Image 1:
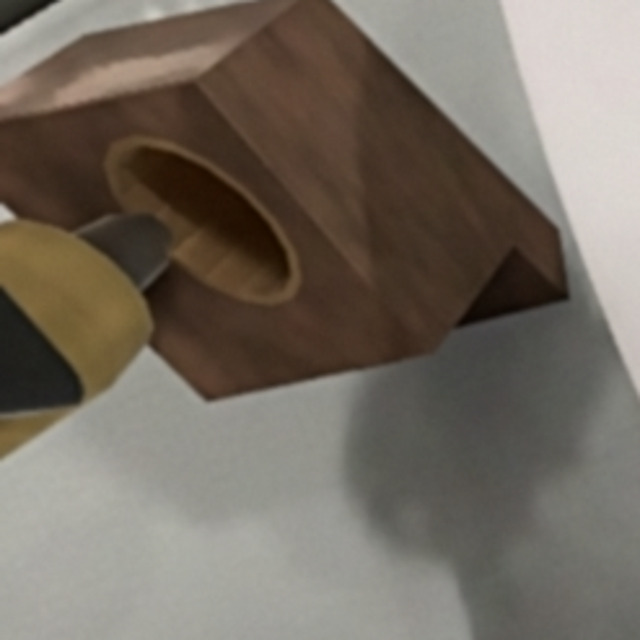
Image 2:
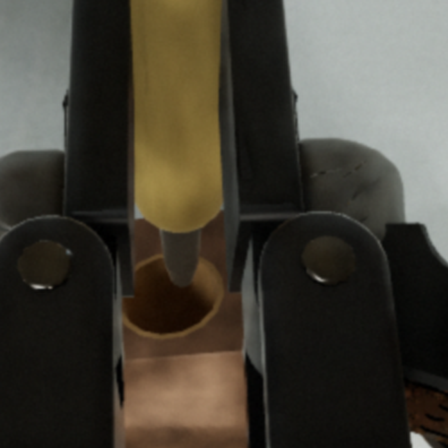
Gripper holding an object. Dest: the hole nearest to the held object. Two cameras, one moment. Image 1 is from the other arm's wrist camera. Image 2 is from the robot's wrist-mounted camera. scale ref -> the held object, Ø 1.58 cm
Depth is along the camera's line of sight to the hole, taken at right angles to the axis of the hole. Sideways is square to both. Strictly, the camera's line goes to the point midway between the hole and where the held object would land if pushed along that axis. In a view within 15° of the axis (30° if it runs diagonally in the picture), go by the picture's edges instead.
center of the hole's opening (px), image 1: [206, 224]
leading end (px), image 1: [157, 227]
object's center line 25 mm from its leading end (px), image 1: [55, 298]
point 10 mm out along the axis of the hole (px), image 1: [179, 249]
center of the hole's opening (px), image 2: [169, 293]
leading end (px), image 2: [182, 279]
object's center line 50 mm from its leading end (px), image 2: [174, 36]
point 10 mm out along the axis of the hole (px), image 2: [159, 256]
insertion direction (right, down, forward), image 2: [0.17, 0.70, 0.69]
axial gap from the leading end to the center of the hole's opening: 5.5 mm
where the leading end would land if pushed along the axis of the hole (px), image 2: [187, 299]
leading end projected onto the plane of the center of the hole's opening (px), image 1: [172, 214]

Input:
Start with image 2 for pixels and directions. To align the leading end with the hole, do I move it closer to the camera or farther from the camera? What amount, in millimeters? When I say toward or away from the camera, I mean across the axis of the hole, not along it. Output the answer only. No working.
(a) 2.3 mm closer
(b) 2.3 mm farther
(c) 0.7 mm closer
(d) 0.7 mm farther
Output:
b

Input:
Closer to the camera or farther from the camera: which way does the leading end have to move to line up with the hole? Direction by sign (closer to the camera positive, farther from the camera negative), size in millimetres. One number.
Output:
-2.3

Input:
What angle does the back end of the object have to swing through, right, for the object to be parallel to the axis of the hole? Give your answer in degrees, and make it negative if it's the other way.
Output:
-8

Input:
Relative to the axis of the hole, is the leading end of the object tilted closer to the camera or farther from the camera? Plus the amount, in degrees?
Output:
farther, 2°

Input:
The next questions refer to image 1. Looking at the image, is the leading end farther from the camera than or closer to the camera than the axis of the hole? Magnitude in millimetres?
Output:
farther, 2.6 mm

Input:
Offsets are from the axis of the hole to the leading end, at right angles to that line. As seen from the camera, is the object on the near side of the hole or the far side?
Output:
far
